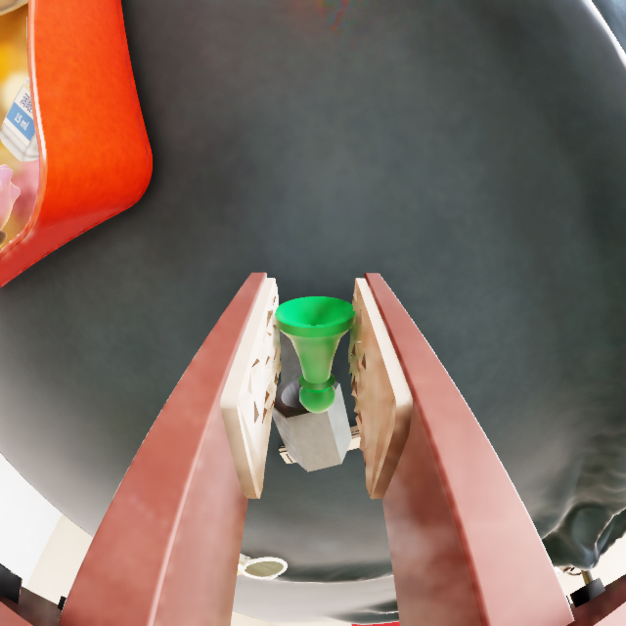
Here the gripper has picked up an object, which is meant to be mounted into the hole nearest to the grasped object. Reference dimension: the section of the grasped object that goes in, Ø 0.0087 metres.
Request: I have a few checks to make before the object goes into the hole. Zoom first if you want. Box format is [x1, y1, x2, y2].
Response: [180, 270, 400, 490]
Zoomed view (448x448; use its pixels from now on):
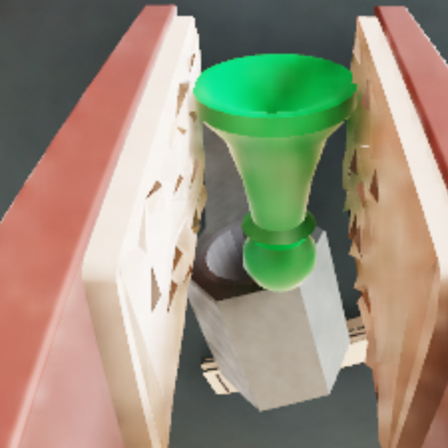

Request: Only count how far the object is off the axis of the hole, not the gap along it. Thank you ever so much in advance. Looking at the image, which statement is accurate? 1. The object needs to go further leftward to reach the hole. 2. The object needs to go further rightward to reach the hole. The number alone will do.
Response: 1

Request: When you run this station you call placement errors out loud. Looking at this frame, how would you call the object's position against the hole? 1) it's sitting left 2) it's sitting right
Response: 2

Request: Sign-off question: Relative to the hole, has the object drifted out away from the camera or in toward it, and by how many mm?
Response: In toward the camera, 8.1 mm

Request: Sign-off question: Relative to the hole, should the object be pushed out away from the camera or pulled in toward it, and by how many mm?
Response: Out away from the camera, 8.1 mm

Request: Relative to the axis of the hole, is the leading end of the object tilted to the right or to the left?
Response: Left

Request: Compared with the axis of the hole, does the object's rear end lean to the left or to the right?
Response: Right
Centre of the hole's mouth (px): (249, 249)
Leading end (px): (280, 281)
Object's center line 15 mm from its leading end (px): (277, 177)
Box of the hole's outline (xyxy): [206, 221, 294, 280]
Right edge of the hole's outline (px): (293, 236)
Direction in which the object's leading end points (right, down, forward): [0.03, 0.92, 0.39]
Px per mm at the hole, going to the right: 7.5
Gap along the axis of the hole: 0.1 mm
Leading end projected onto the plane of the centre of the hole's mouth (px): (280, 281)
